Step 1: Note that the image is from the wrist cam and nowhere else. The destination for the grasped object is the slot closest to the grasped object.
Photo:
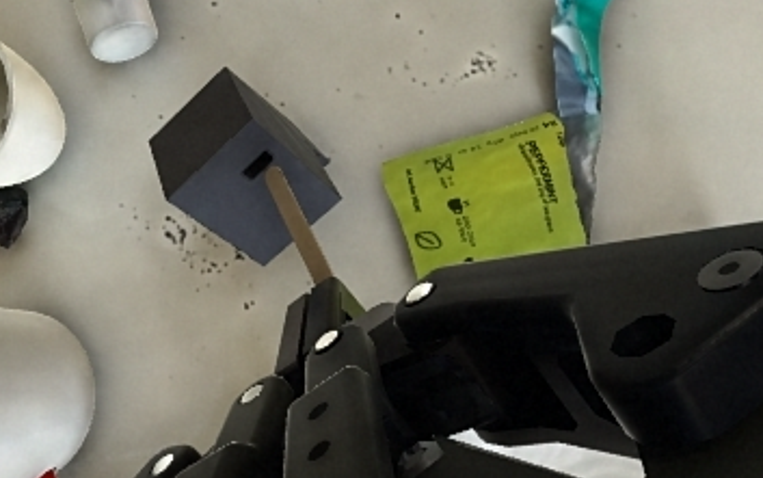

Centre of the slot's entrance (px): [258, 165]
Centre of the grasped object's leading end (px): [269, 169]
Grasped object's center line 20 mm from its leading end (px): [293, 218]
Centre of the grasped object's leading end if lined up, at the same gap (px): [259, 168]
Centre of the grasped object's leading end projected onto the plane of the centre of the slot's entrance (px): [268, 167]
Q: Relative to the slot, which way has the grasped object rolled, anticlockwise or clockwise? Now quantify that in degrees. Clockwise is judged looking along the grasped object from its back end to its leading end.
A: Can't tell exactly from this view: probably between 0.0 degrees and 30.0 degrees anticlockwise. I'd look again from closer, or from another side.
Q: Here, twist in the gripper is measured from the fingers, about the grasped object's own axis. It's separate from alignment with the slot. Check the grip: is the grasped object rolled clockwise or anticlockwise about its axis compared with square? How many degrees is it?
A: Hard to tell from this view: somewhere between 2.0 degrees clockwise and 28.0 degrees anticlockwise. A closer look or another angle would help.
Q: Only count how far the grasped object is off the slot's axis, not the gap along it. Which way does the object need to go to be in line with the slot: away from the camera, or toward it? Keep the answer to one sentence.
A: It needs to go toward the camera.
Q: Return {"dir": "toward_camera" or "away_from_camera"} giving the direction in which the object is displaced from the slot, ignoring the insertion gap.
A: {"dir": "away_from_camera"}
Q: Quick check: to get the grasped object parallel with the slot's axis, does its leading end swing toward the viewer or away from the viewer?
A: Away
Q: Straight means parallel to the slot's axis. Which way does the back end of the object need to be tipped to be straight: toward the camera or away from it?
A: The back end needs to be tipped toward the camera.
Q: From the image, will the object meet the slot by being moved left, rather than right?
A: Yes
